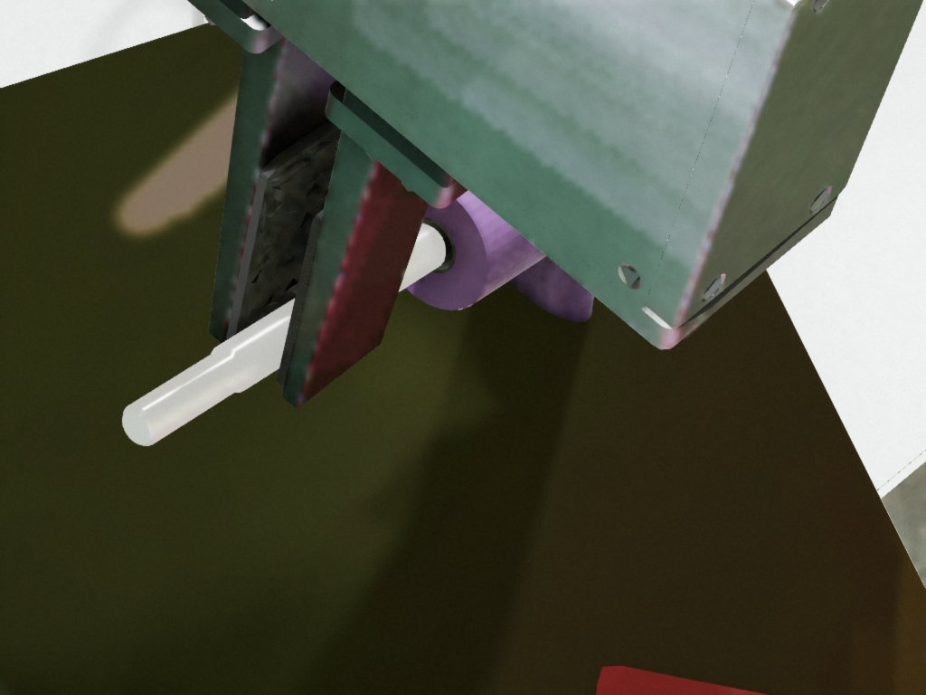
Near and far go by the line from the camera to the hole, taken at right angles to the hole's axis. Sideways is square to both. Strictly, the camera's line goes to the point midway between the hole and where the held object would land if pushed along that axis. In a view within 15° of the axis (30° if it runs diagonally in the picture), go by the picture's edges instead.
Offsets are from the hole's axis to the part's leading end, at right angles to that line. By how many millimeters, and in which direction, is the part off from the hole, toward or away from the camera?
1.7 mm toward the camera
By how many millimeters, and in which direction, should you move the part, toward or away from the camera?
1.7 mm away from the camera
